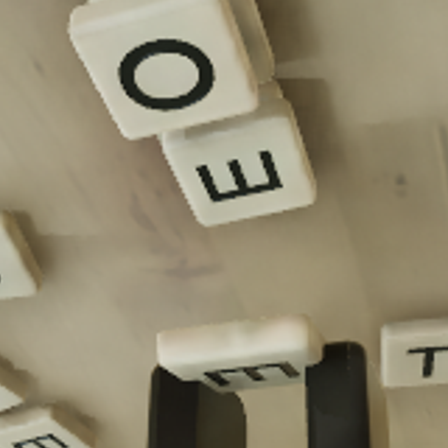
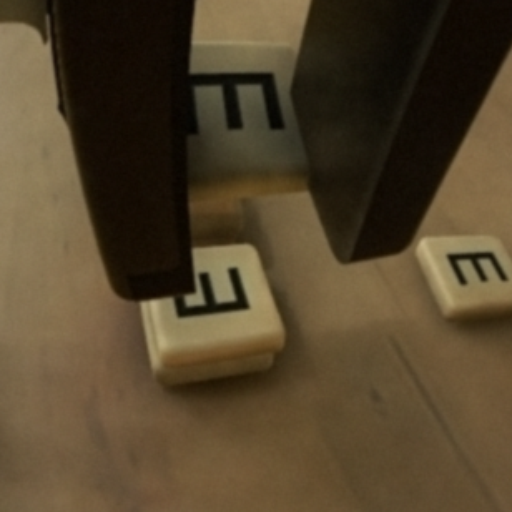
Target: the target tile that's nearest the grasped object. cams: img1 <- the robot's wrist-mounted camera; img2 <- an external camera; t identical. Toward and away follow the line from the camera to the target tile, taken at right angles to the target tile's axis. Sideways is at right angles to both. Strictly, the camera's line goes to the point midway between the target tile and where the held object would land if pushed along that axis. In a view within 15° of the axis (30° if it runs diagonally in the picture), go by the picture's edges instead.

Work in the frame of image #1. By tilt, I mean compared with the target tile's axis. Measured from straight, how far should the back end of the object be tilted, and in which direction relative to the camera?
18°, toward the camera
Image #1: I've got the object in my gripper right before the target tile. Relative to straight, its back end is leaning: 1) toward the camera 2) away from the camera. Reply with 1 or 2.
2
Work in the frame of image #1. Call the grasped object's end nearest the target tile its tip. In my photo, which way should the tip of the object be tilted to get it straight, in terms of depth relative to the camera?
Away from the camera
